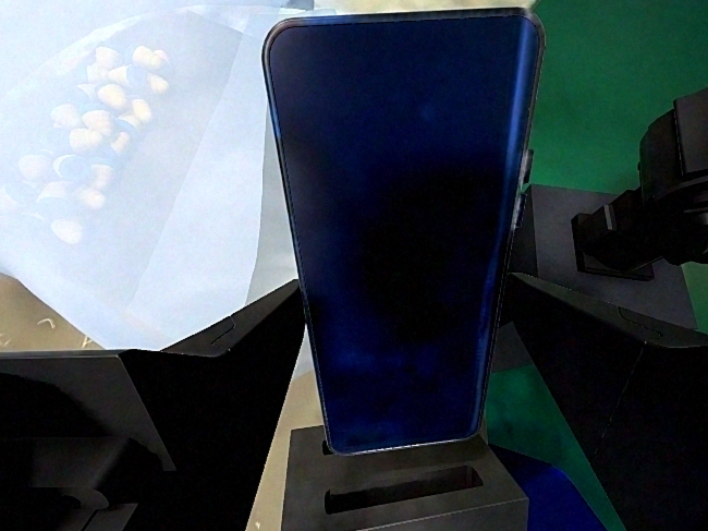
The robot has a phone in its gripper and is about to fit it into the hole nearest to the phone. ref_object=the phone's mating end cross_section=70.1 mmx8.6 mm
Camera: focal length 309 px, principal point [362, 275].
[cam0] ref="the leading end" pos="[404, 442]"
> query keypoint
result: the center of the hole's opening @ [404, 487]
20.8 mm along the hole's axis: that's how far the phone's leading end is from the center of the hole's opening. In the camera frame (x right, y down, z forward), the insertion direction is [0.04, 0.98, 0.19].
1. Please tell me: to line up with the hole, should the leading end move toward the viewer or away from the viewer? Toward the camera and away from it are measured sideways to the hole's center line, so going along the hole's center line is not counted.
Toward

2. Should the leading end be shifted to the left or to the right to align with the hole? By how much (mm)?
0.4 mm left

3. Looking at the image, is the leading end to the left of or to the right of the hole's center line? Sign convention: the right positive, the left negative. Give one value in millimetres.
0.4

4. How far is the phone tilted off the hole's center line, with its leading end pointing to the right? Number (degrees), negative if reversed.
-1

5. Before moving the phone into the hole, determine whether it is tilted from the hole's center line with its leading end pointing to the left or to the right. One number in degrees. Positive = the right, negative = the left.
-1

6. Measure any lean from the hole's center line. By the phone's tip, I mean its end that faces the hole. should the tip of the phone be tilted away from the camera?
no

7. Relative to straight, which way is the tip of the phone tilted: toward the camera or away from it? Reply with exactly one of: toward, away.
away

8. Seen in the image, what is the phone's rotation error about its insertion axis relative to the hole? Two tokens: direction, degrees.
clockwise 5

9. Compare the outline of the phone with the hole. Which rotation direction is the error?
Clockwise
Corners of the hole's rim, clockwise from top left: [324, 490], [471, 464], [485, 485], [325, 515]
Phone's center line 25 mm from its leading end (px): [404, 404]
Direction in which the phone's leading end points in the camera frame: [0.06, 0.89, 0.45]
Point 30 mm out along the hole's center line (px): [403, 430]
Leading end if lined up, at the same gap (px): [403, 448]
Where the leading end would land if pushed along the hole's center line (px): [405, 480]
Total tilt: 16°
